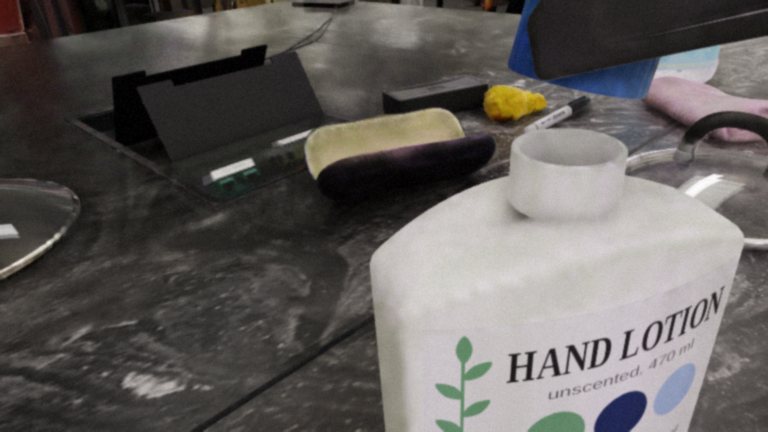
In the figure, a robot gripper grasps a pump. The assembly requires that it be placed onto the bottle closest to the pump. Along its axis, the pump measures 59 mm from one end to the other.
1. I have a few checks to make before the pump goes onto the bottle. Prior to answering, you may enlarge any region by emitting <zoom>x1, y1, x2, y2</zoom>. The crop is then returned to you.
<zoom>490, 40, 700, 250</zoom>
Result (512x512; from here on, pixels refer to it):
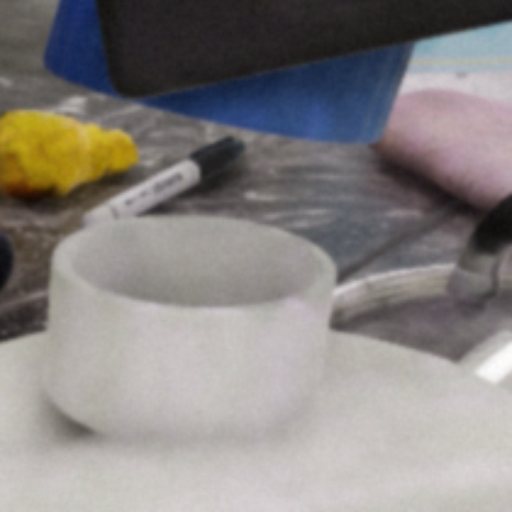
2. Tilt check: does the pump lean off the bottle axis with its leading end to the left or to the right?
left
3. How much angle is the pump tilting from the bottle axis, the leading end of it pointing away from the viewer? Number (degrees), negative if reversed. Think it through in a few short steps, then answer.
If it were straight, the pump would be seen about 75° from end-on
It's seen about 84° from end-on
Its top leans 84 - 75 = 9° away from the viewer, so its leading end points toward the viewer
Answer: -9
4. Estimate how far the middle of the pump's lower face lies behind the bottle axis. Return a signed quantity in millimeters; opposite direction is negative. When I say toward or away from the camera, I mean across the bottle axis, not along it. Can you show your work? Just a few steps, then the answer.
Leading end at [205, 103], bottle at [190, 259]
Gap along the axis ≈ 15.7 mm
Pushed straight on, it lands at [188, 265]
Its miss has a component of 6.6 px toward the viewer
Scale that way ≈ 3.76 px/mm
Offset = 6.6 / 3.76 = 1.8 mm
Answer: -1.8
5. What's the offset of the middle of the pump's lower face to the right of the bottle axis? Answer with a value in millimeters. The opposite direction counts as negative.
-0.2
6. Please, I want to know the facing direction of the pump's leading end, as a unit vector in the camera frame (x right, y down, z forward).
[-0.18, 0.91, 0.38]
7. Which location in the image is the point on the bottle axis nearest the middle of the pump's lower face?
[208, 97]
